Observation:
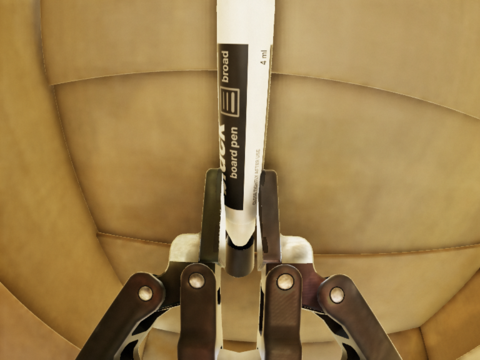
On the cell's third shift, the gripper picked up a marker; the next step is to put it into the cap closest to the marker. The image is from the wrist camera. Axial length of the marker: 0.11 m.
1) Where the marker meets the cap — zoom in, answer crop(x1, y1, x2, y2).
crop(190, 160, 300, 270)
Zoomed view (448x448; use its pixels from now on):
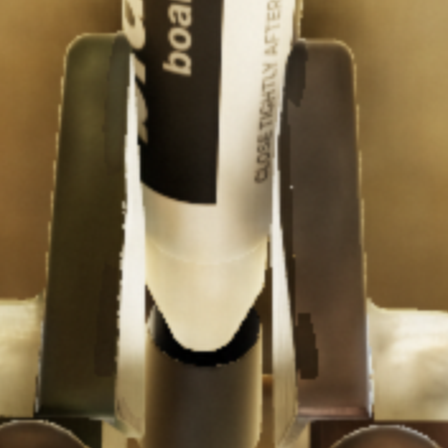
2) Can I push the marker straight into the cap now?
No. Move the marker 1.9 mm away from the camera. Then slide it straight in.
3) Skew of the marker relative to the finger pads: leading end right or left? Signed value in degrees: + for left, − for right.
1
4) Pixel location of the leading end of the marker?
(203, 327)
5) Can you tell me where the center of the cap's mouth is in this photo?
(204, 325)
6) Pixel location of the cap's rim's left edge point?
(148, 321)
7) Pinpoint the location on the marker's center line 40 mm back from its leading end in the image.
(210, 64)
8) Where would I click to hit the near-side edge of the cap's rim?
(201, 367)
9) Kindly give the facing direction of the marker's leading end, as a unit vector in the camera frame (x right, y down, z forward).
[-0.02, 0.83, 0.56]
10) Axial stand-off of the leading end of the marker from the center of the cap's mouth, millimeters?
1.7 mm
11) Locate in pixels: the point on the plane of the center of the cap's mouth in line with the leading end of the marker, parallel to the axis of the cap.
(202, 336)
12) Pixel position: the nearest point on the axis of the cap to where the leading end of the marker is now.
(204, 316)
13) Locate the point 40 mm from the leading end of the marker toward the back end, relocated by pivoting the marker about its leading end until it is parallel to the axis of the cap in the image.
(220, 63)
